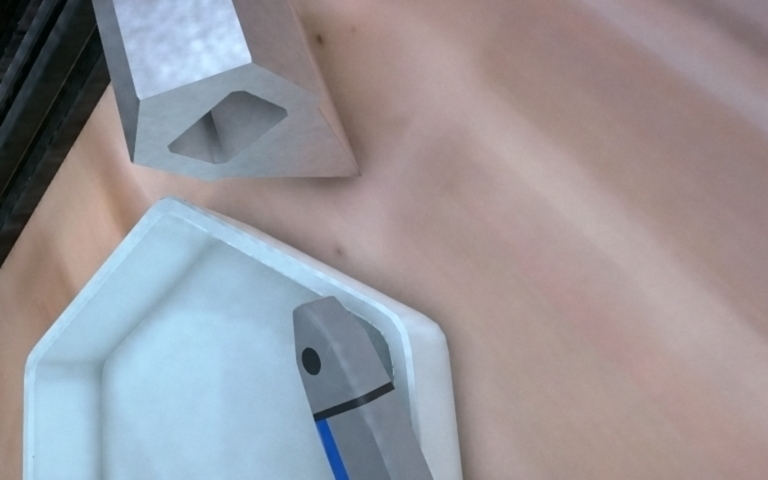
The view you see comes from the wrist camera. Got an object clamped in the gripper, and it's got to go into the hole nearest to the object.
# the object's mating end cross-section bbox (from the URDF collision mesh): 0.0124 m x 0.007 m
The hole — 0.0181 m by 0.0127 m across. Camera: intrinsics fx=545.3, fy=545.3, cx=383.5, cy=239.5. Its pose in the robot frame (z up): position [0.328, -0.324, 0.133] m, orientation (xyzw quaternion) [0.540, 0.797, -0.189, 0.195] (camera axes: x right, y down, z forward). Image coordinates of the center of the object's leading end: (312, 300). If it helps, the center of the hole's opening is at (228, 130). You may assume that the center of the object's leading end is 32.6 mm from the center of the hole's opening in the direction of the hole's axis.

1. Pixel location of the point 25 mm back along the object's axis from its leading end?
(379, 468)

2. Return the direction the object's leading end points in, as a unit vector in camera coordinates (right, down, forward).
[-0.39, -0.90, 0.19]

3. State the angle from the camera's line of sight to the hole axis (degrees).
57°

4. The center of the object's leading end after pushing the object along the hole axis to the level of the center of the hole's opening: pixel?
(252, 117)

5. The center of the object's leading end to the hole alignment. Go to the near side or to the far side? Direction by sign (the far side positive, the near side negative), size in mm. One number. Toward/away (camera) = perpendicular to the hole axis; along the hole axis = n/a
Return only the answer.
2.0

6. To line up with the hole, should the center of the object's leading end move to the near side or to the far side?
Far side

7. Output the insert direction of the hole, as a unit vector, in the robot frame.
[-0.68, -0.73, 0.00]

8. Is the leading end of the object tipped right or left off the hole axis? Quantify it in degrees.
Left, 4°

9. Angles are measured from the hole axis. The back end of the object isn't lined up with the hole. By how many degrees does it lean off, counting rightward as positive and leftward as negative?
+4°

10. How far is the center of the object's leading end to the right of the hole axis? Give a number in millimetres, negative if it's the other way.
4.3

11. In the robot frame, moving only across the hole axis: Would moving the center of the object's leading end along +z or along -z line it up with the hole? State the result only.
+z

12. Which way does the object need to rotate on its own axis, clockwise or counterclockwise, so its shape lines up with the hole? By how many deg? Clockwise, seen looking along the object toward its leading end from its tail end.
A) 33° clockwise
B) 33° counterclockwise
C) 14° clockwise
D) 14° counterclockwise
C

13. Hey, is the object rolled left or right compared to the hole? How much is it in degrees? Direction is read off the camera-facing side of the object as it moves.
Left, 14°

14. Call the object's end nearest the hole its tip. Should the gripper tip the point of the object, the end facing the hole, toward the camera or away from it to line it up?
Away from it

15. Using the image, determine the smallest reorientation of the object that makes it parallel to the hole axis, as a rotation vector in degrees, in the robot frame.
[5, -5, 1]

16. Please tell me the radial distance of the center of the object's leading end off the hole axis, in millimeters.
4.7 mm
